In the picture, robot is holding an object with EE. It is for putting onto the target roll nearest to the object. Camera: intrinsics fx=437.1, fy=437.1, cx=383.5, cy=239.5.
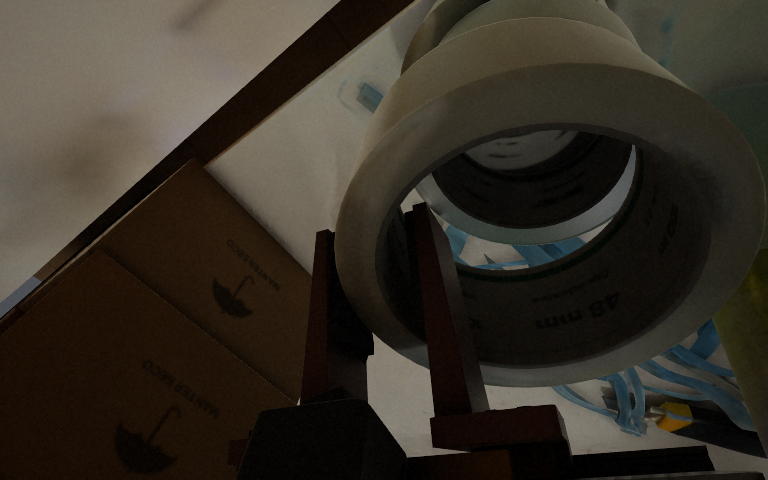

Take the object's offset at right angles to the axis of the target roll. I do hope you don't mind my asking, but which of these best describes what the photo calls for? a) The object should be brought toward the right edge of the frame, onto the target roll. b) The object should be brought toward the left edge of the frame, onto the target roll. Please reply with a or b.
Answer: a

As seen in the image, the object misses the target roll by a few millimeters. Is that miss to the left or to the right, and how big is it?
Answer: To the left, 3.9 mm

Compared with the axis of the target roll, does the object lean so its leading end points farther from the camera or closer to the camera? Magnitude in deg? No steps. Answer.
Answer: Farther, 3 degrees

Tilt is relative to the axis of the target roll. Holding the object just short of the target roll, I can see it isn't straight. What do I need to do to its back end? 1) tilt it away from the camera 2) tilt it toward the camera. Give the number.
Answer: 1

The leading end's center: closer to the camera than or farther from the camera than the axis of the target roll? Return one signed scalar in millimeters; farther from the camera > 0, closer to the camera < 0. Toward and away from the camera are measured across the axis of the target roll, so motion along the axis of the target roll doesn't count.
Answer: -8.2

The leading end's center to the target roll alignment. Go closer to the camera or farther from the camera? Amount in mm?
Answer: Farther, 8.2 mm

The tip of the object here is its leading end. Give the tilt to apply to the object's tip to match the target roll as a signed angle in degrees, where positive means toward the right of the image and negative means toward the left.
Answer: +9°

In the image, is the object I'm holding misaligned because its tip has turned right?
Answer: No
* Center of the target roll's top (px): (522, 153)
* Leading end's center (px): (510, 184)
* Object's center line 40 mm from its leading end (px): (526, 257)
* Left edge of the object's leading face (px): (361, 193)
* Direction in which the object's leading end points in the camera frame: [0.11, -0.61, 0.79]
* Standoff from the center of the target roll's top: 36.5 mm
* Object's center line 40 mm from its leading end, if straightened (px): (504, 261)
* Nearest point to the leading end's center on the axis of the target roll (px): (520, 203)
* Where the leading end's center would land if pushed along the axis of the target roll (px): (513, 135)
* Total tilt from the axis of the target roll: 9 degrees
